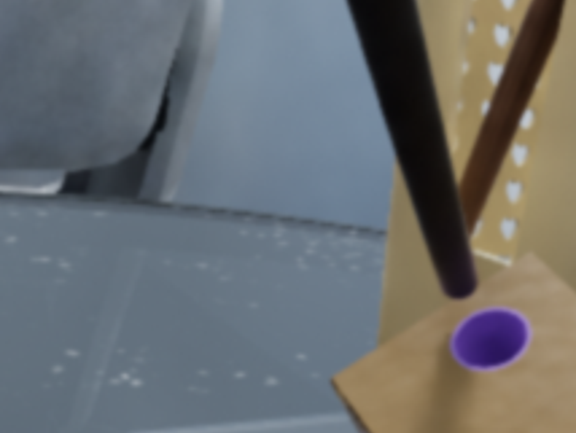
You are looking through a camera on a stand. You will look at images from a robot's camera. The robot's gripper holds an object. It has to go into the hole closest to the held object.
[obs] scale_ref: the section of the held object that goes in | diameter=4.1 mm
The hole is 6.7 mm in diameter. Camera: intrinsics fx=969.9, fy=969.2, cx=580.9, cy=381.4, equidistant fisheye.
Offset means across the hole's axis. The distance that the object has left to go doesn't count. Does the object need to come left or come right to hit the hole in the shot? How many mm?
Right, 1.1 mm
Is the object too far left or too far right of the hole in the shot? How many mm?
Left, 1.1 mm
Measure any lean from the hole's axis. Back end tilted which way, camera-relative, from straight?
Toward the camera.
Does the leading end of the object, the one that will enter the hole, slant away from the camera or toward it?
away
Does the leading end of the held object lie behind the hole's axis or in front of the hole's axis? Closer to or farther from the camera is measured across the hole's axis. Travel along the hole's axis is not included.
behind
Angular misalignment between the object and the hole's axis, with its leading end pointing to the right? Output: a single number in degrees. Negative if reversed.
-2.0
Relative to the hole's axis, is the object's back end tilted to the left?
no
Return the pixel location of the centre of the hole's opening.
(490, 338)
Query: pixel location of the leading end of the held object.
(460, 287)
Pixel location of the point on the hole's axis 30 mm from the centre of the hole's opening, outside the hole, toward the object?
(402, 64)
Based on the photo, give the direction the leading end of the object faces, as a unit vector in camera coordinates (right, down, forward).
[0.06, 0.51, 0.86]
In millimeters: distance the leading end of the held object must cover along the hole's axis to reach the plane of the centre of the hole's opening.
2.7 mm
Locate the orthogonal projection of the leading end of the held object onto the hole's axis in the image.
(484, 318)
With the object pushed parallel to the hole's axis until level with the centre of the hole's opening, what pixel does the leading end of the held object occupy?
(467, 307)
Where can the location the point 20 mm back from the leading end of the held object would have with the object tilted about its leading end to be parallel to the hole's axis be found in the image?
(402, 115)
